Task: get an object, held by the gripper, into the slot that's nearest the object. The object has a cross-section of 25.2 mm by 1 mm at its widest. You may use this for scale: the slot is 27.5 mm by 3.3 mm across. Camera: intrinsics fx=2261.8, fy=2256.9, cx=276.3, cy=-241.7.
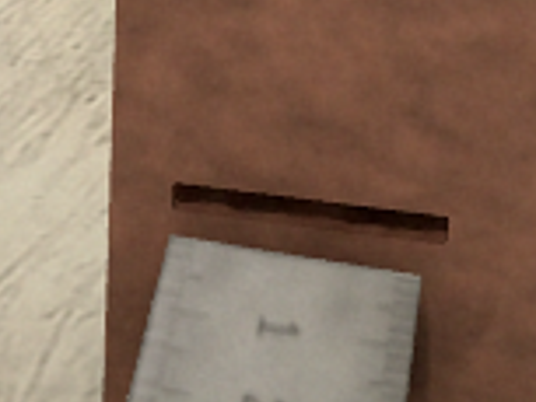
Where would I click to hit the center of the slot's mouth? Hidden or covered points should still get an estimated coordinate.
x=309, y=213
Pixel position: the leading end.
x=294, y=258
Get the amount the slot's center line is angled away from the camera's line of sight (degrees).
33
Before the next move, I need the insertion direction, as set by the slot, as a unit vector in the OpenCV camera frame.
[0.14, -0.35, 0.93]
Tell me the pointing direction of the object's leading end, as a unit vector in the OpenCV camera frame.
[0.14, -0.51, 0.85]
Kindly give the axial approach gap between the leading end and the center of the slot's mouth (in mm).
2
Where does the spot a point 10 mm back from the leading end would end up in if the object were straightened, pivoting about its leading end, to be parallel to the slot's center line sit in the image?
x=280, y=316
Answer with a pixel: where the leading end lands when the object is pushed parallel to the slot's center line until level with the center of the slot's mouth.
x=297, y=248
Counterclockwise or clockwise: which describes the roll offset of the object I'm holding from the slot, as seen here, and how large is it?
Clockwise, 3°.
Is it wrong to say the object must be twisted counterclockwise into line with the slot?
No
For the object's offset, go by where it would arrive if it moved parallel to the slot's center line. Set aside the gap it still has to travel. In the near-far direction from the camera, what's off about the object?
It's too far from the camera.
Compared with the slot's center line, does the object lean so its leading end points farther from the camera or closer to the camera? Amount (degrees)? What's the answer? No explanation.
10° closer
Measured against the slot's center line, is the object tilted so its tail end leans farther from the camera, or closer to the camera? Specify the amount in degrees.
10° farther
